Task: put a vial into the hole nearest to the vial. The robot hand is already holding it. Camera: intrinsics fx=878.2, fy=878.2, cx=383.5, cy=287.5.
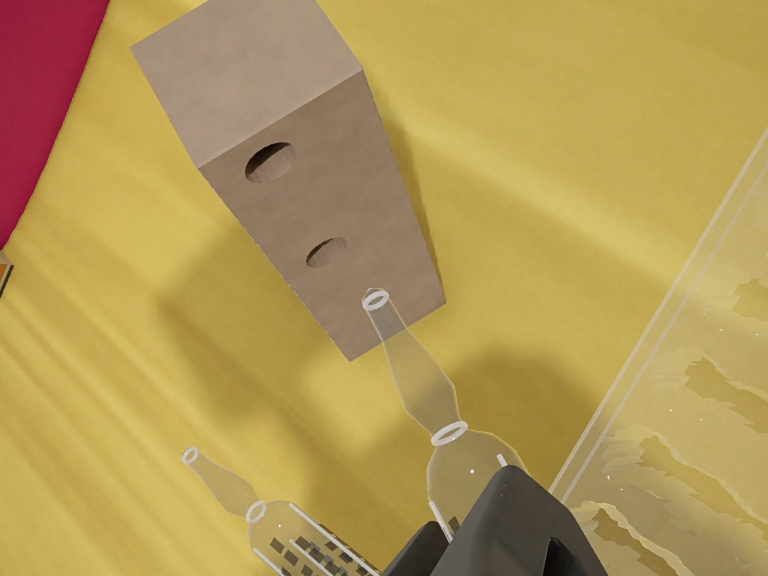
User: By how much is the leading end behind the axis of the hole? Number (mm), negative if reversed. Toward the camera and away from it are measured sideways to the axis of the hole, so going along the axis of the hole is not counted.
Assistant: +2.4
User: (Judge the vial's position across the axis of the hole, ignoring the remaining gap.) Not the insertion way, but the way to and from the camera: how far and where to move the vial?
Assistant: 2.4 mm closer to the camera
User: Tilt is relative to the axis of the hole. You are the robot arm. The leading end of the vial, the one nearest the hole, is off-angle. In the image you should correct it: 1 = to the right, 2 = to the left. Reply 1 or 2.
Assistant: 2
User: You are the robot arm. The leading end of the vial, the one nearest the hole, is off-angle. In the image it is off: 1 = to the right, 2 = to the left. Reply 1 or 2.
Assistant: 1
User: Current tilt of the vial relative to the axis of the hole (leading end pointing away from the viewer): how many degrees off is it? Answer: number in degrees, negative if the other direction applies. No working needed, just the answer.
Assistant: +3
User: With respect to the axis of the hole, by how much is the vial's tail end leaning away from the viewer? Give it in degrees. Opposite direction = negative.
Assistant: -3
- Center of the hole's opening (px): [326, 252]
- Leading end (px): [368, 288]
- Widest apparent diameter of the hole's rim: 47 px
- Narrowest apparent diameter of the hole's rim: 22 px
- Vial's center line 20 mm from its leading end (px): [417, 375]
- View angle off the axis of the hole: 62°
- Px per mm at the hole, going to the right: 5.3
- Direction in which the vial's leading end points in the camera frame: [-0.44, -0.77, 0.46]
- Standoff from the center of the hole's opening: 9.7 mm
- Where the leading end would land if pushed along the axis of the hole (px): [344, 248]
